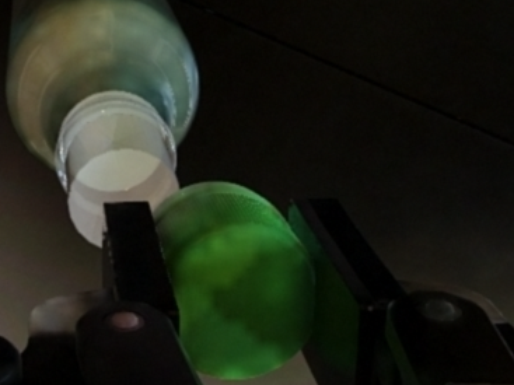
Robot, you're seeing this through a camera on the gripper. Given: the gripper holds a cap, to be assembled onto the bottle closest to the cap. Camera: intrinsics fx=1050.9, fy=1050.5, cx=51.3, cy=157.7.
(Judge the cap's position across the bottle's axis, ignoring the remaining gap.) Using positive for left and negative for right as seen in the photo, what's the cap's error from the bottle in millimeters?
-12 mm

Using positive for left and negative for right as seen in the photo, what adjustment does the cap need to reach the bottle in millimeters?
+12 mm

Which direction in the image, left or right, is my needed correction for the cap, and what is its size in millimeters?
Left, 12 mm

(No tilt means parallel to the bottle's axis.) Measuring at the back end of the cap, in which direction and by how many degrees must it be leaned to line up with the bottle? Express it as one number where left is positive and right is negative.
+2.6°

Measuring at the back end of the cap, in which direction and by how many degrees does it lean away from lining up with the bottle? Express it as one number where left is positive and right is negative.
-2.6°

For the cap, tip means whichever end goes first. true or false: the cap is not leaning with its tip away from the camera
false

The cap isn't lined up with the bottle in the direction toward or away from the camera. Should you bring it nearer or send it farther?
Nearer

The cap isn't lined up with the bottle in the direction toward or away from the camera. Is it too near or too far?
Too far

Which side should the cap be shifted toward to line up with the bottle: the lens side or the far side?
the lens side
